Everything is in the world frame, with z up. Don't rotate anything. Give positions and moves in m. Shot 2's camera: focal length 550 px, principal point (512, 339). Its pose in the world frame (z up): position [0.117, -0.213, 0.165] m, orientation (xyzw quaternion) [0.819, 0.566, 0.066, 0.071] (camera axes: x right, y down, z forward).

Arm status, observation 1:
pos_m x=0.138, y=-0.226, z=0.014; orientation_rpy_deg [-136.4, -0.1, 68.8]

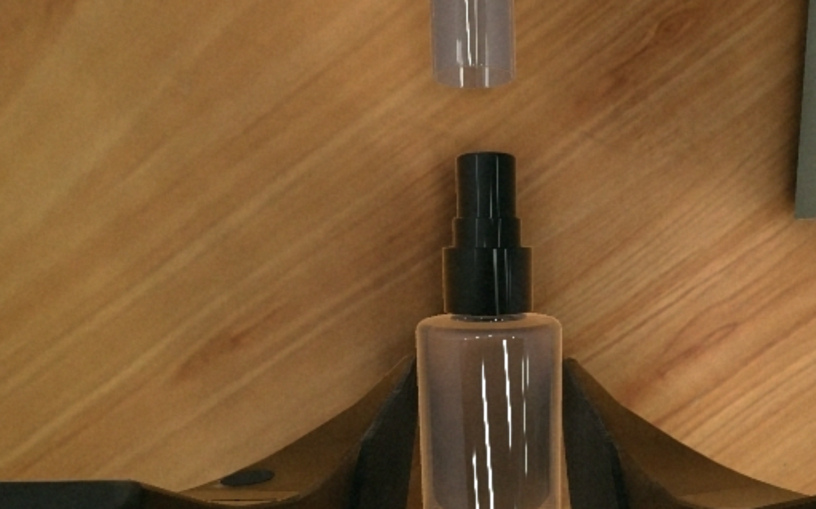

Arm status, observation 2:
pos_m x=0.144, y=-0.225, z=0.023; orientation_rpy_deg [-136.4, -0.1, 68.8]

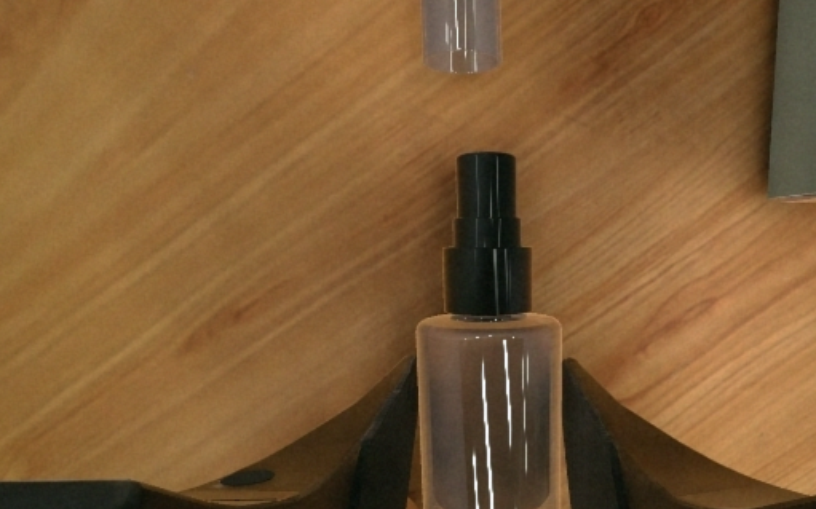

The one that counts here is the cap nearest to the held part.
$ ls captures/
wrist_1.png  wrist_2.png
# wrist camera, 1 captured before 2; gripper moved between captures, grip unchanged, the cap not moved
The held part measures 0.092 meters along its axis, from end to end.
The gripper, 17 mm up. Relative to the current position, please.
x=0.000, y=0.000, z=0.017
